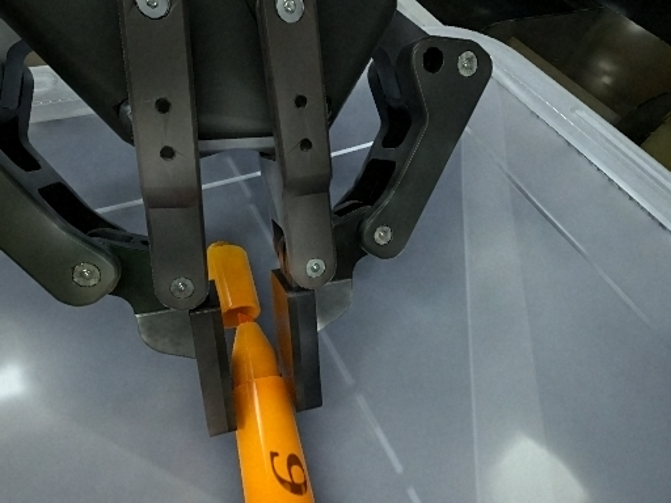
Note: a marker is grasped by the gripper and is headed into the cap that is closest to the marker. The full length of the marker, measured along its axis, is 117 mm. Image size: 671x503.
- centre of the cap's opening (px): x=238, y=316
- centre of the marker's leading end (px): x=243, y=313
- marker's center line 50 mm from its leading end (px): x=272, y=472
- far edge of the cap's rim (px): x=240, y=324
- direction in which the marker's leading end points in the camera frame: [-0.29, -0.78, 0.55]
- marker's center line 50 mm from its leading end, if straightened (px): x=287, y=468
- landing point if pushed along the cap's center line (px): x=242, y=311
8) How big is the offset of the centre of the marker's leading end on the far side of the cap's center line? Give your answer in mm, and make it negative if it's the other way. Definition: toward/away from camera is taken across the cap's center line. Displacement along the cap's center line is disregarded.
-3
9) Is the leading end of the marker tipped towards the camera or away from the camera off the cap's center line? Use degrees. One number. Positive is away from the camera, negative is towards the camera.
2.1
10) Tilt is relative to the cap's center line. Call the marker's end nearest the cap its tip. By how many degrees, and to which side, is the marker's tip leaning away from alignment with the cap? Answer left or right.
4.8 degrees, right
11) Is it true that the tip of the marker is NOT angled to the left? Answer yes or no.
yes
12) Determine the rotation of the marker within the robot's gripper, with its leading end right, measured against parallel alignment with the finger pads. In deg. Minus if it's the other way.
0.3
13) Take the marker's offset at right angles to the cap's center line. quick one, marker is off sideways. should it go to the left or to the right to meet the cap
to the left
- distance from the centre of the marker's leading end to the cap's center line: 3 mm
